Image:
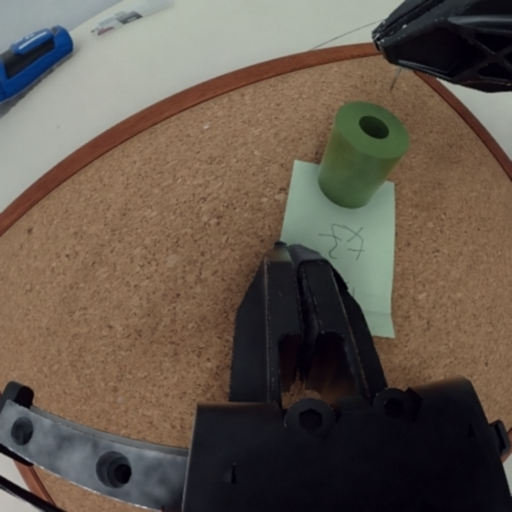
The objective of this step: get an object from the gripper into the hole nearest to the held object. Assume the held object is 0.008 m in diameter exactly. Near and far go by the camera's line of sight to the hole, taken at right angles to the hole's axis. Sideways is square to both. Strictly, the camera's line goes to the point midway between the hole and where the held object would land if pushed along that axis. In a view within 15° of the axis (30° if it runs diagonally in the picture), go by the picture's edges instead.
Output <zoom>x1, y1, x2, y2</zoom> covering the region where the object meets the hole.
<zoom>310, 70, 440, 200</zoom>
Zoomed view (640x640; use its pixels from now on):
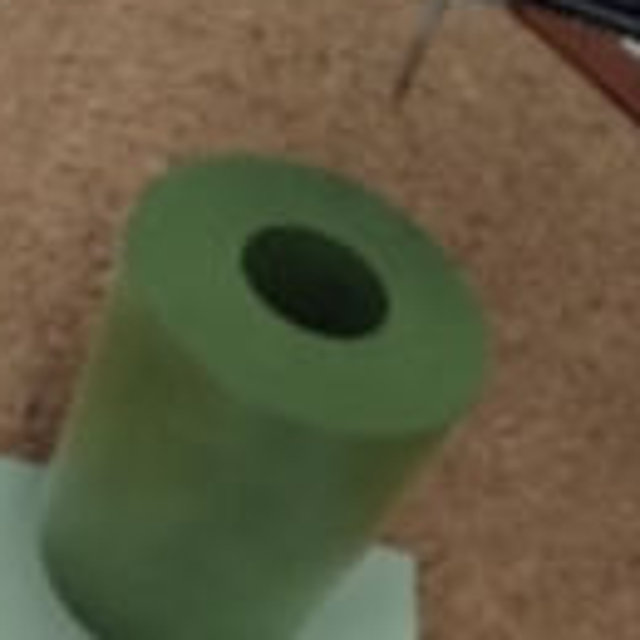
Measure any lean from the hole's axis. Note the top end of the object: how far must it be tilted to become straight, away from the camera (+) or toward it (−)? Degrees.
-6°
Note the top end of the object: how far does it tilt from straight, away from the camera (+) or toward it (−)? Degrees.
6°
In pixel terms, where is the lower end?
(391, 113)
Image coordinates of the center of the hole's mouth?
(316, 280)
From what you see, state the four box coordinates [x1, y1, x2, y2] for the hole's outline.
[240, 225, 389, 339]
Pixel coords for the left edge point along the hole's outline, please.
(244, 243)
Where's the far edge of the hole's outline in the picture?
(335, 238)
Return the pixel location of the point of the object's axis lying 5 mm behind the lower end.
(418, 53)
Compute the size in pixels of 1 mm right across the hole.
13.9
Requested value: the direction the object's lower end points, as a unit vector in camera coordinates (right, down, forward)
[-0.01, 0.36, 0.93]
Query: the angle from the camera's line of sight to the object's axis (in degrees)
64°
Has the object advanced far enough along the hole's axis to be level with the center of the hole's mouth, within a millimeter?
No
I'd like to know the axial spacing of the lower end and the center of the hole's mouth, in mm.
15.9 mm
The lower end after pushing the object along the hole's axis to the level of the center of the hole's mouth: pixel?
(317, 273)
